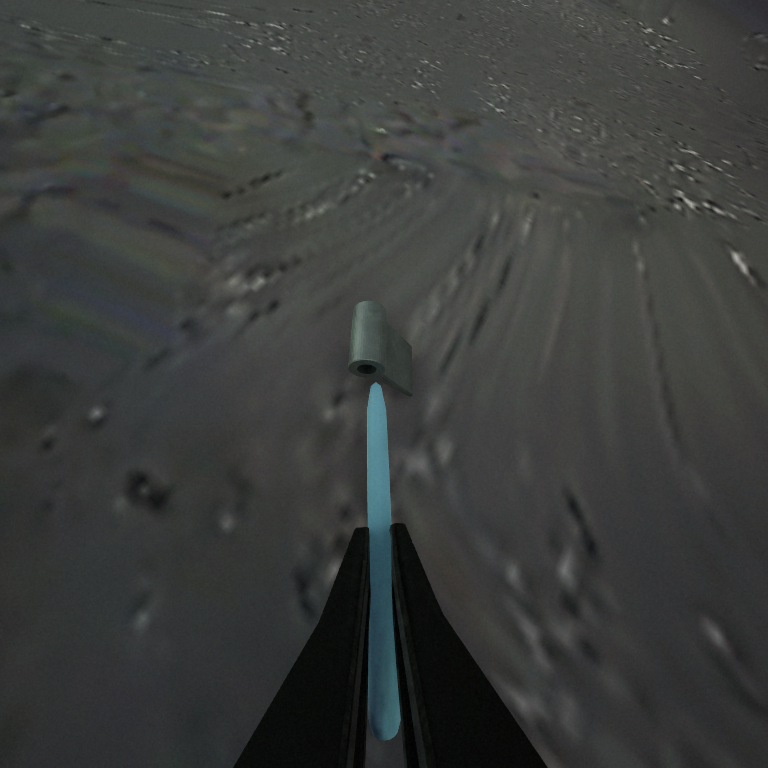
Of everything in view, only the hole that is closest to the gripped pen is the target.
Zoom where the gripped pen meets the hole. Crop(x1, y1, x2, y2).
crop(310, 330, 430, 450)
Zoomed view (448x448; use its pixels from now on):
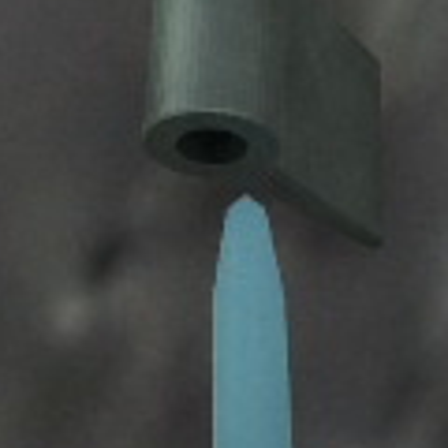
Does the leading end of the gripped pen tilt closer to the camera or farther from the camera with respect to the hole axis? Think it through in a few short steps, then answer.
Leading end at (245, 193)
20 mm back along its center line: (249, 362)
If it were straight, that would be at (239, 359)
The difference has a component of 3.4 px farther from the camera
At about 2.58 px/mm, that's 3.4 / 2.58 = 1.3 mm
Its rear end leans asin(1.3 / 20) = 4° that way, so its leading end points closer to the camera
Final answer: Closer
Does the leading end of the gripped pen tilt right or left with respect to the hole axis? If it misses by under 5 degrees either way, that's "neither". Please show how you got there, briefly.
Leading end at (245, 193)
20 mm back along its center line: (249, 362)
If it were straight, that would be at (239, 359)
The difference has a component of 11.2 px right
At about 9.14 px/mm, that's 11.2 / 9.14 = 1.2 mm
Its rear end leans asin(1.2 / 20) = 3° that way, so its leading end points left
Final answer: neither
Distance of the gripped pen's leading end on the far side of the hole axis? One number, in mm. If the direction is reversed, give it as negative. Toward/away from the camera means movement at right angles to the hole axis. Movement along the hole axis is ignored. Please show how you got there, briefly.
Leading end at (245, 193), hole at (212, 147)
Gap along the axis ≈ 5.3 mm
Pushed straight in, it lands at (246, 154)
Its miss has a component of 5.3 px farther from the camera
Scale that way ≈ 4.0 px/mm
Offset = 5.3 / 4.0 = 1.3 mm
Final answer: 1.3
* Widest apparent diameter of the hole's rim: 73 px
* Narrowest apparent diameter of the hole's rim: 35 px
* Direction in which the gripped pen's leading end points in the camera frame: [-0.04, -0.93, 0.37]
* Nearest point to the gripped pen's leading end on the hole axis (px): (209, 187)
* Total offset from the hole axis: 4.4 mm
